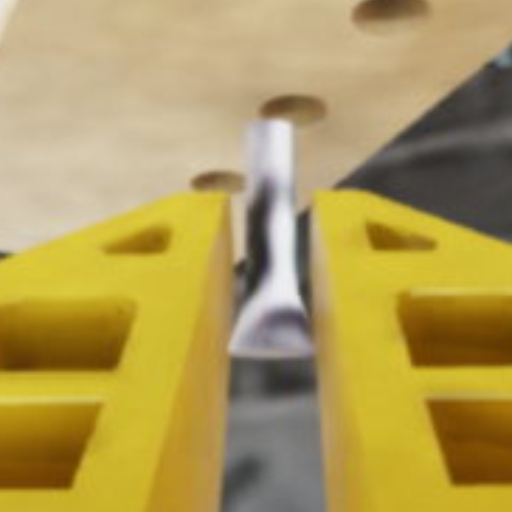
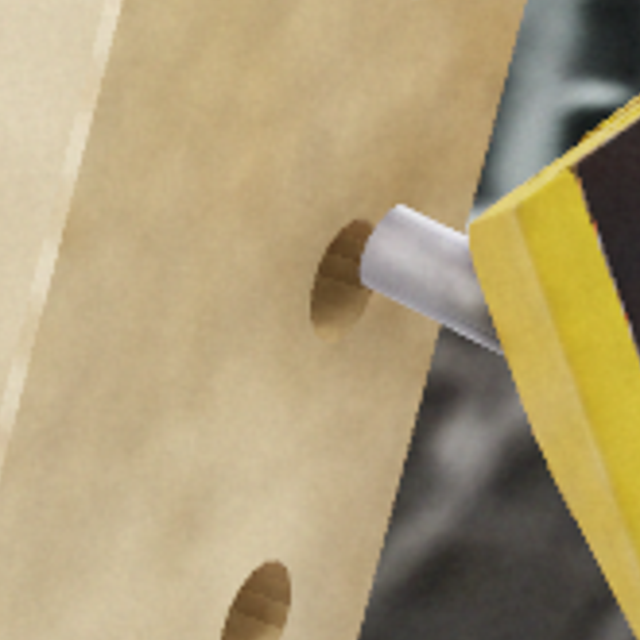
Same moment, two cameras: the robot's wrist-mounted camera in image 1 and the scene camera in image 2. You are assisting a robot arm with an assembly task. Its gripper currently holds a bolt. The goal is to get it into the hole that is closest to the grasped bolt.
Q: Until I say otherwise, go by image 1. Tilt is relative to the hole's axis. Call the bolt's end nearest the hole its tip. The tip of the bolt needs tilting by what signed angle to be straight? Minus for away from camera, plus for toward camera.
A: -7.9°
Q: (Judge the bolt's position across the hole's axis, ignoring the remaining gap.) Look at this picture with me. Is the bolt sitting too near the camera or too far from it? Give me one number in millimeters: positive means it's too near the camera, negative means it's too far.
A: +5.2 mm
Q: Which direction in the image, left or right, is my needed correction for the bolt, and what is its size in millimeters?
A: Right, 2.7 mm
